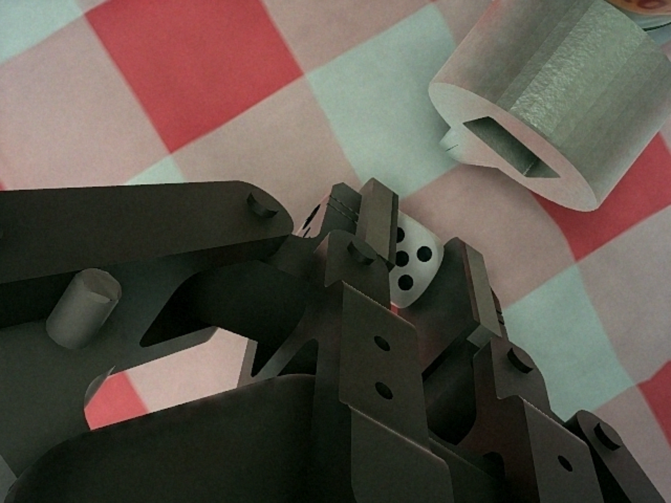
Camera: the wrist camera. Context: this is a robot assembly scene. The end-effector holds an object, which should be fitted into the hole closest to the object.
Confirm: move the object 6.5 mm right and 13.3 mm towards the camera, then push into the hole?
Not yet. Tilt the object's tail end 5° left and 3° away from the camera, pivoting on its leading end. Then make that move, and guide it straight in.

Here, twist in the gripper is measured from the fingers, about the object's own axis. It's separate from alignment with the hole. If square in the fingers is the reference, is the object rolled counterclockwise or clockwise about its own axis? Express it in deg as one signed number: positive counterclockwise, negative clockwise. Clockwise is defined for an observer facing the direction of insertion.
+1

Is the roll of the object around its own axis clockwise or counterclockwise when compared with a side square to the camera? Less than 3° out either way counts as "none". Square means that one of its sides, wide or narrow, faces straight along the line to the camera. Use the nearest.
clockwise
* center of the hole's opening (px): (509, 148)
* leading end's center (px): (412, 224)
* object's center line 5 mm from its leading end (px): (400, 242)
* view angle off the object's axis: 82°
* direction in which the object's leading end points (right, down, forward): [0.55, -0.83, 0.06]
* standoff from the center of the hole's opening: 23.6 mm
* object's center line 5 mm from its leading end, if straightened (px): (398, 241)
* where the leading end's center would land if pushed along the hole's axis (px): (476, 142)
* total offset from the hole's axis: 14.8 mm
